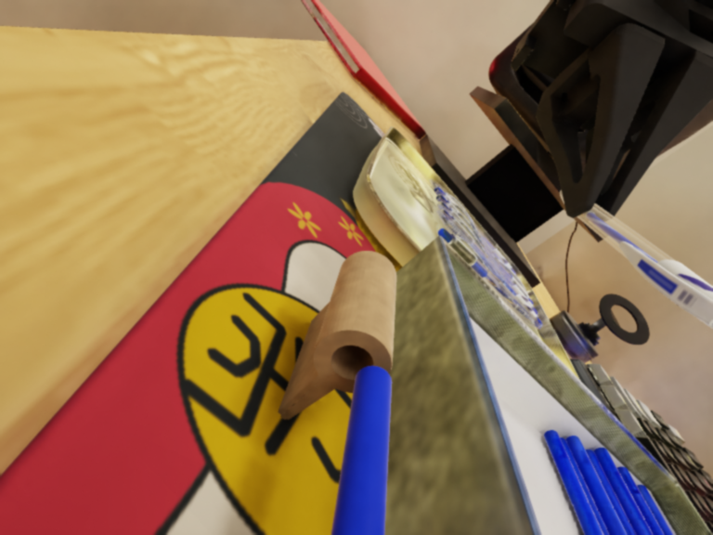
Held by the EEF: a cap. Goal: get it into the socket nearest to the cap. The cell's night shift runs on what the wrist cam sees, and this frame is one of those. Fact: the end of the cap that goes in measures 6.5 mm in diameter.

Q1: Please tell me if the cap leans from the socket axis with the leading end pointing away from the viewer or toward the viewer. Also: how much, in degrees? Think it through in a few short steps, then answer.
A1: Leading end at (373,378)
20 mm back along its center line: (363,482)
If it were straight, that would be at (363,477)
The difference has a component of 4.7 px away from the viewer
At about 4.9 px/mm, that's 4.7 / 4.9 = 1.0 mm
Its rear end leans asin(1.0 / 20) = 3° that way, so its leading end points toward the viewer
Answer: Toward, 3°
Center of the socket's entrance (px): (352,362)
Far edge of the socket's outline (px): (350,379)
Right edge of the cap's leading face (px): (391,381)
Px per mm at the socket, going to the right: 5.3
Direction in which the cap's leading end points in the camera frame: [0.11, -0.48, 0.87]
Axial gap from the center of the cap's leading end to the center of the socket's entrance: 3.6 mm
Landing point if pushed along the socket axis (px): (374,365)
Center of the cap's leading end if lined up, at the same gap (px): (349,375)
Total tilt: 3°
